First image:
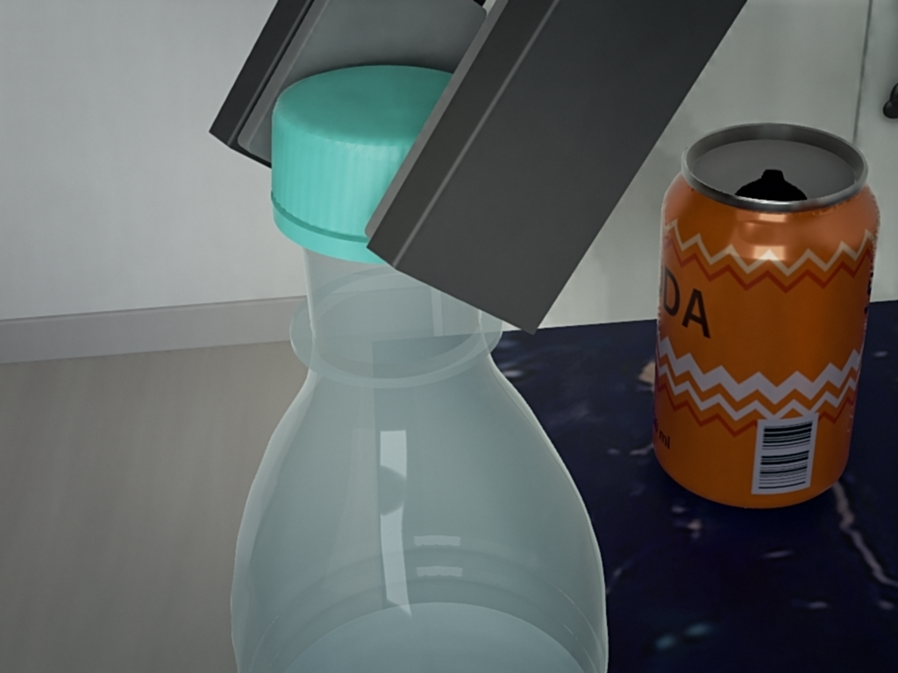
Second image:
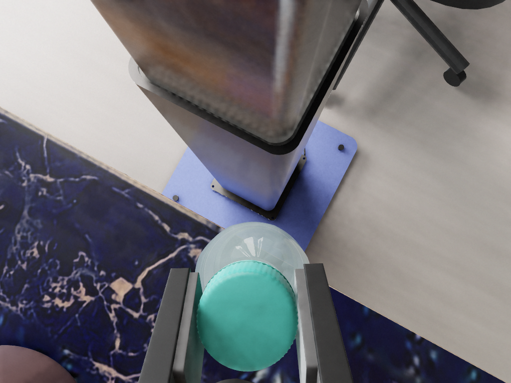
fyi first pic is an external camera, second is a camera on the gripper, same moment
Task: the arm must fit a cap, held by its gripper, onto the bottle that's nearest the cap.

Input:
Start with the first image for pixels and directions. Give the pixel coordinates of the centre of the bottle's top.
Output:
(396,316)

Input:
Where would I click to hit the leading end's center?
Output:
(389,211)

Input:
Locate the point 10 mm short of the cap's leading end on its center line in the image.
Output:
(390,146)

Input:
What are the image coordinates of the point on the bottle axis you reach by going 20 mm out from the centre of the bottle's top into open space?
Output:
(386,196)

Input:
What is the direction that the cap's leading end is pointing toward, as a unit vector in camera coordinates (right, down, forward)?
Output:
[-0.03, 0.87, 0.50]

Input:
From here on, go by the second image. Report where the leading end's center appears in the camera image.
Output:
(248,306)

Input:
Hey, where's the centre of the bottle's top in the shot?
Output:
(249,297)

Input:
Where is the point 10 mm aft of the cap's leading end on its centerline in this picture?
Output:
(247,315)

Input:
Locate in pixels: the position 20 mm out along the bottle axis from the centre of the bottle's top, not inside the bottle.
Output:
(247,306)

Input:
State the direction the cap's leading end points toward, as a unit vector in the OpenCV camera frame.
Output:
[0.02, 0.02, 1.00]

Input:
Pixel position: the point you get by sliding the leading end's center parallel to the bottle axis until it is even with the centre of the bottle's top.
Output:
(250,299)

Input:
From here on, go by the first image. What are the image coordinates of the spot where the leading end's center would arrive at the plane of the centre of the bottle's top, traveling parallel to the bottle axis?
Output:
(397,313)

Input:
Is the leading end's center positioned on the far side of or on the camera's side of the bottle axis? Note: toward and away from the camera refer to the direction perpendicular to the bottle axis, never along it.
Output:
Far side

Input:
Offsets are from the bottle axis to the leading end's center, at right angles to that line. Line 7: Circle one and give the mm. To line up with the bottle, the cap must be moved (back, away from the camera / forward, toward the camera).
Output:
Forward, toward the camera, 1 mm

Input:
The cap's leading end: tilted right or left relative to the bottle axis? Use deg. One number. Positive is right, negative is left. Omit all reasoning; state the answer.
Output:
-5

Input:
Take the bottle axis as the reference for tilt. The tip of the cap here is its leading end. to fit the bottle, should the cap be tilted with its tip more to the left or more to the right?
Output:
right

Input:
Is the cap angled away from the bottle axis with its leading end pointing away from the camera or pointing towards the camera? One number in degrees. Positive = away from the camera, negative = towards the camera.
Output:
-3

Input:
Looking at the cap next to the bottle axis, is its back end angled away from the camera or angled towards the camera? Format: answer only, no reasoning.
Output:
Away
